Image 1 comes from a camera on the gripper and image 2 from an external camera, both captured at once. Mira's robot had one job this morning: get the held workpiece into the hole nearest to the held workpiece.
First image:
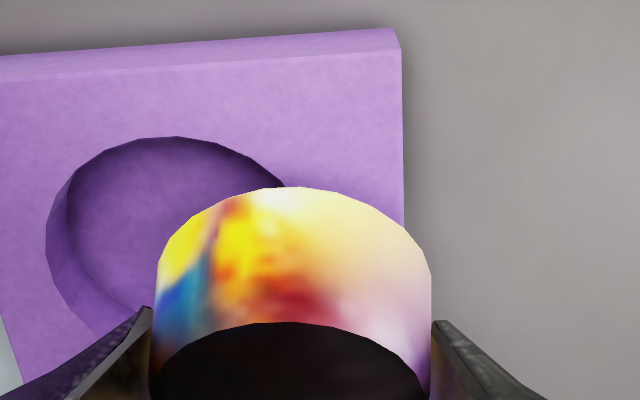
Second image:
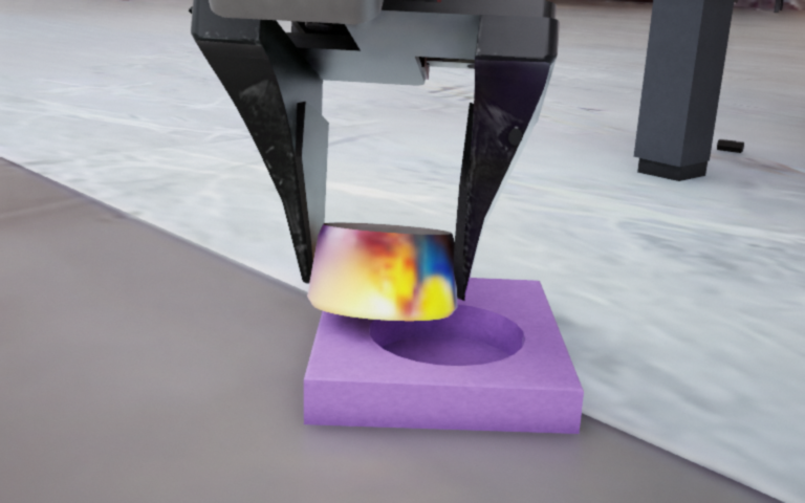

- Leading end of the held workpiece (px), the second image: (382, 308)
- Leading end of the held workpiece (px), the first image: (294, 282)
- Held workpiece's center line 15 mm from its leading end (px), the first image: (291, 340)
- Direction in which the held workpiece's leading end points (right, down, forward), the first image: [0.01, -0.66, 0.75]
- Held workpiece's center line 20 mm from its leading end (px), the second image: (385, 255)
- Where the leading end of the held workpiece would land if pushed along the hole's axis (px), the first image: (295, 263)
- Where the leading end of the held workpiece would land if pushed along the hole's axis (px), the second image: (381, 326)
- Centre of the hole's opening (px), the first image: (181, 260)
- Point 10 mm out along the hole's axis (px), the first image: (173, 287)
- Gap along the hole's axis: 7.4 mm
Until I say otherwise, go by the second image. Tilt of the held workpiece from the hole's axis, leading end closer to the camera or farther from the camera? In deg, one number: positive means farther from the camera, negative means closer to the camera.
-13.1
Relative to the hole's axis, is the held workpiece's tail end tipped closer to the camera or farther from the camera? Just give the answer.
Farther
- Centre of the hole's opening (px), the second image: (446, 331)
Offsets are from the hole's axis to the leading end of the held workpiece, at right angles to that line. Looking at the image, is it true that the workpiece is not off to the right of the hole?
Yes
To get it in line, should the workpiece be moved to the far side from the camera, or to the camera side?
To the camera side, 2.0 mm.
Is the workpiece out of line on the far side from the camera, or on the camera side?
On the far side from the camera, 2.0 mm.
